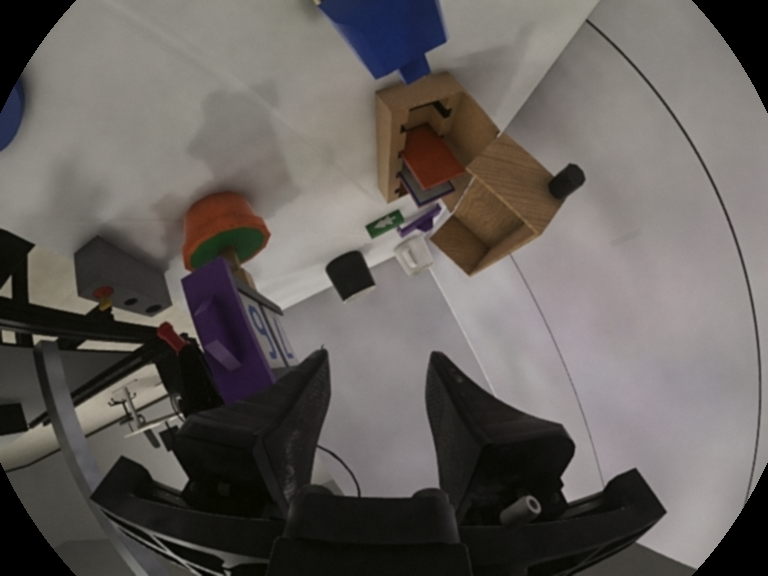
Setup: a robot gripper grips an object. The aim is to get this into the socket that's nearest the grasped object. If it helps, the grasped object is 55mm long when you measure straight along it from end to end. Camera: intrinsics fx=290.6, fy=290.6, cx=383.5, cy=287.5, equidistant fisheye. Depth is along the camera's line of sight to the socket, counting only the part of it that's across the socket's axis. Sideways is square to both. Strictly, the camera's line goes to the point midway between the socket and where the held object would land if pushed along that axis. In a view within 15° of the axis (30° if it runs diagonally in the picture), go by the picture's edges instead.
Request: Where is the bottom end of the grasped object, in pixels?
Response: [162, 327]
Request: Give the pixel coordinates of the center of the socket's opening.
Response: [153, 308]
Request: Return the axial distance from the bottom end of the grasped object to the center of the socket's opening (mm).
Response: 24.1
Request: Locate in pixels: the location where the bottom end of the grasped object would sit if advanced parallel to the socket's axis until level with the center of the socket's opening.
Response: [157, 308]
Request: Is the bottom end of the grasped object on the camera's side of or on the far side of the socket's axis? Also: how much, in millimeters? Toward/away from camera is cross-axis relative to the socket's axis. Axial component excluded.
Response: Unclear from this view: somewhere between 10.0 mm to the camera's side and 4.0 mm to the far side. A closer look or another angle would help.
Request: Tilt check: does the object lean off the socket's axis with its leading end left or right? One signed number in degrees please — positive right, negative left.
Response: -24
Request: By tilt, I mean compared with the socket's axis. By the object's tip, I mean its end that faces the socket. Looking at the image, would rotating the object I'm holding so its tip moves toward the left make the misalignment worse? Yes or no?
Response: Yes
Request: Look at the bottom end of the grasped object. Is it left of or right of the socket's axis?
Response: Right
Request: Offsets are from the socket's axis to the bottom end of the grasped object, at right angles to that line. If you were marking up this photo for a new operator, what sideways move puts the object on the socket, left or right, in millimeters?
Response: Left, 4.3 mm
